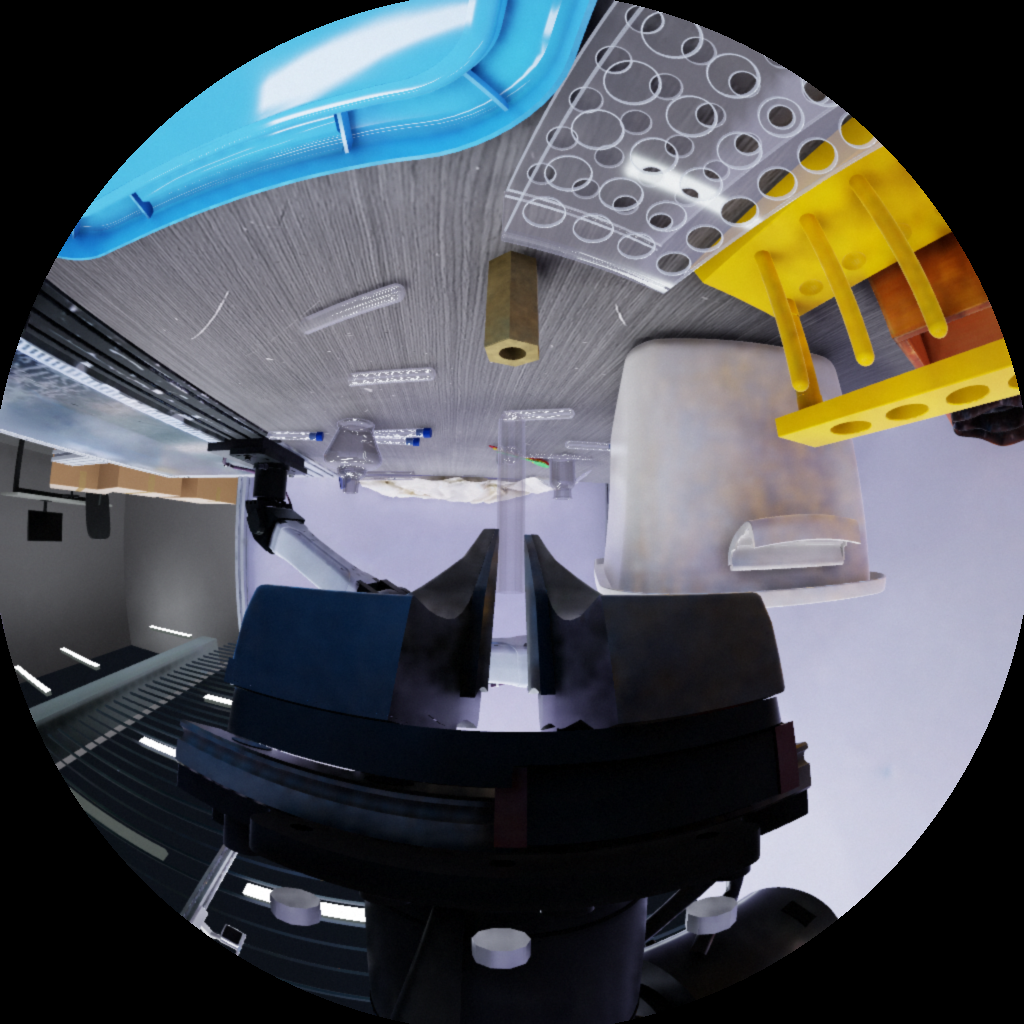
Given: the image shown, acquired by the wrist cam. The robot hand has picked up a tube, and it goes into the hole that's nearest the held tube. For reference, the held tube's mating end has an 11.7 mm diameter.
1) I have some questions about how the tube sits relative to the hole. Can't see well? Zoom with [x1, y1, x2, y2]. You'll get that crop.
[420, 310, 630, 520]
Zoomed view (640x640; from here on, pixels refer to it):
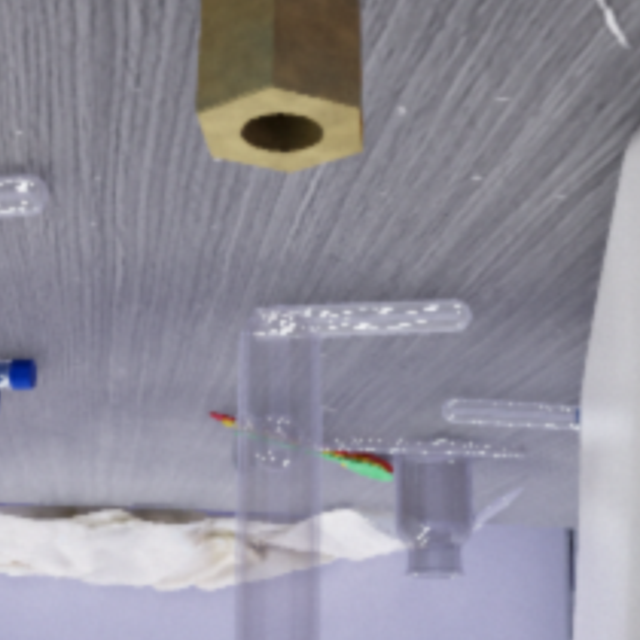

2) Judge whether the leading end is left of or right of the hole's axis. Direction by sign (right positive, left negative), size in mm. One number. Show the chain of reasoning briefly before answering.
Leading end at (281, 308), hole at (282, 133)
Gap along the axis ≈ 29.0 mm
Pushed straight in, it lands at (283, 134)
Its miss has a component of 1.3 px right
Scale that way ≈ 6.56 px/mm
Offset = 1.3 / 6.56 = 0.2 mm
=> 0.2

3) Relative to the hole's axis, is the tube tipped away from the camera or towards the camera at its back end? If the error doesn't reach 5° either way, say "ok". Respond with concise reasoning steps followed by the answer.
If it were straight, the tube would be seen about 70° from end-on
It's seen about 67° from end-on
Its back end leans 70 - 67 = 3° towards the camera, so its leading end points away from the camera
=> ok
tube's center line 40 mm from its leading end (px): (278, 580)
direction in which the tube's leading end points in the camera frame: [0.01, -0.99, 0.11]
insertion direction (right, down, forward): [0.01, -1.00, 0.07]
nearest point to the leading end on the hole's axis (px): (279, 307)
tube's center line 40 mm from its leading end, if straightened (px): (277, 582)
